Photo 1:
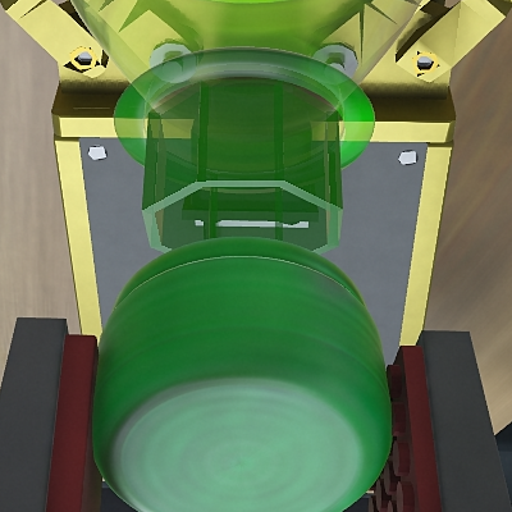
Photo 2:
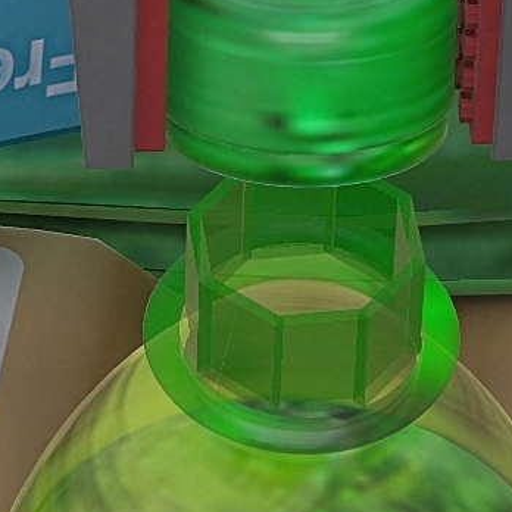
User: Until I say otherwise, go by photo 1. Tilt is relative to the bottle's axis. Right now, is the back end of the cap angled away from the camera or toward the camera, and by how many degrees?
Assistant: Toward the camera, 21 degrees

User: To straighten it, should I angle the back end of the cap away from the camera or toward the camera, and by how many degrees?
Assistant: Away from the camera, 21 degrees

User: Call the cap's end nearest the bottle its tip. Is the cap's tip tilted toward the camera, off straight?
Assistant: No.

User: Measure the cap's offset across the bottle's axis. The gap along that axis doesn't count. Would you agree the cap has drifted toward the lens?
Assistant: Yes

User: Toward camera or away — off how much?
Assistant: 2.2 mm toward the camera.

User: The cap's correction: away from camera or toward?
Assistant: Away from the camera.
